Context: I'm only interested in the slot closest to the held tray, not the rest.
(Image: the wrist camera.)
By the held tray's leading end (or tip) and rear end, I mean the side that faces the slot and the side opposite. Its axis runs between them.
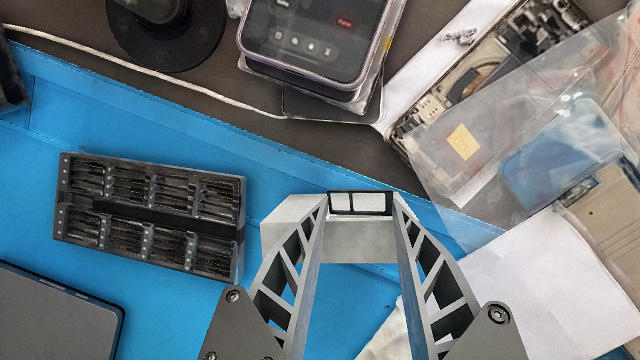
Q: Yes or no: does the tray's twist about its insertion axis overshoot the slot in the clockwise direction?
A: Yes

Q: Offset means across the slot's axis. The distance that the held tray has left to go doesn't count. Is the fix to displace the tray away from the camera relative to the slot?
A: Yes

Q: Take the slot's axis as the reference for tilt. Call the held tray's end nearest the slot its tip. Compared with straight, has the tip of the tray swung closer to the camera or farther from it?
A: farther

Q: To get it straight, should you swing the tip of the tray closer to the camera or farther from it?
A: closer

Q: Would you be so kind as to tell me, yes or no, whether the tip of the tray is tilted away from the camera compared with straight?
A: Yes
